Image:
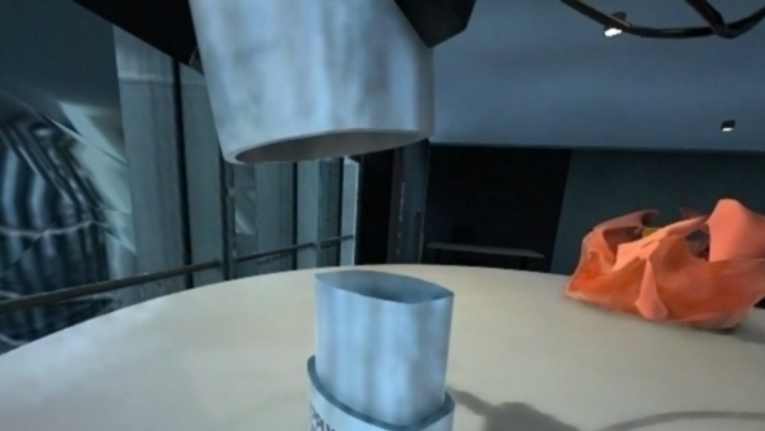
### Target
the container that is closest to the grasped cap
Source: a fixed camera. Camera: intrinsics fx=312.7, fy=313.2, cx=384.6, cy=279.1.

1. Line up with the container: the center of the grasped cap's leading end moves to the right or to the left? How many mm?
13.2 mm right
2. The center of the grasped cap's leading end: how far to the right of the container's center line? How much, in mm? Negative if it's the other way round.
-13.2
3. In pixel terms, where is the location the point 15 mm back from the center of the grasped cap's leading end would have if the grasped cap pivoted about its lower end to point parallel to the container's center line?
(317, 61)
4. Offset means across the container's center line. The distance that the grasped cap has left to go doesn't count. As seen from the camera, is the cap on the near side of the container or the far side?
near
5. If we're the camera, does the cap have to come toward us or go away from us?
away from us
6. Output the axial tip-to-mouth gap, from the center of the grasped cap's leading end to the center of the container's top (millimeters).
27.4
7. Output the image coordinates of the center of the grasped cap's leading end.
(317, 152)
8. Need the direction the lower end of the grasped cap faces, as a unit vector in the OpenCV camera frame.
[0.09, 0.95, 0.29]
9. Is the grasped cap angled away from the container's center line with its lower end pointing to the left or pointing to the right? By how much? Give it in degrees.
8° right
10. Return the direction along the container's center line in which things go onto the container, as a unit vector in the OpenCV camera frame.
[-0.04, 0.98, 0.21]
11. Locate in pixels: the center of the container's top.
(377, 281)
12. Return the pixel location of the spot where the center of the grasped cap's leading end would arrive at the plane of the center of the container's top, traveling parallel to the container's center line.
(318, 296)
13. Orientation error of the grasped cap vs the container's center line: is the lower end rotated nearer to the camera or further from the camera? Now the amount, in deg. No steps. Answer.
4° further
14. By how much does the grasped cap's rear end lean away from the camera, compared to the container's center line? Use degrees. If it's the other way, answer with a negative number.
-4
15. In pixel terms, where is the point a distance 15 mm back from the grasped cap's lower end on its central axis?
(304, 58)
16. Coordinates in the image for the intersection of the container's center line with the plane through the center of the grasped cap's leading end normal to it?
(381, 168)
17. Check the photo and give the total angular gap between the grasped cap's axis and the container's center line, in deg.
9
